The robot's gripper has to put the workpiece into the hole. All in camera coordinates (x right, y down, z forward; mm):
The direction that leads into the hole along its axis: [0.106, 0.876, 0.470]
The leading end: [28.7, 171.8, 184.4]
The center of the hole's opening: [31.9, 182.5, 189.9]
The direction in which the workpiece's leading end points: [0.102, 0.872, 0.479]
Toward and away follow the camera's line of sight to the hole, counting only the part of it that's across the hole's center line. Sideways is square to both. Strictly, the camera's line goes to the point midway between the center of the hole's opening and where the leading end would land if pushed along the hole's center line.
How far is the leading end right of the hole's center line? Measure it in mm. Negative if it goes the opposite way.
-1.9
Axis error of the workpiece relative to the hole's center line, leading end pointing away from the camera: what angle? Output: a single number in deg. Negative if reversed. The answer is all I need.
1
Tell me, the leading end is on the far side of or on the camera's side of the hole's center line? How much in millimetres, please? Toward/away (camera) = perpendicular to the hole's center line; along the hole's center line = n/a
far side, 0.1 mm
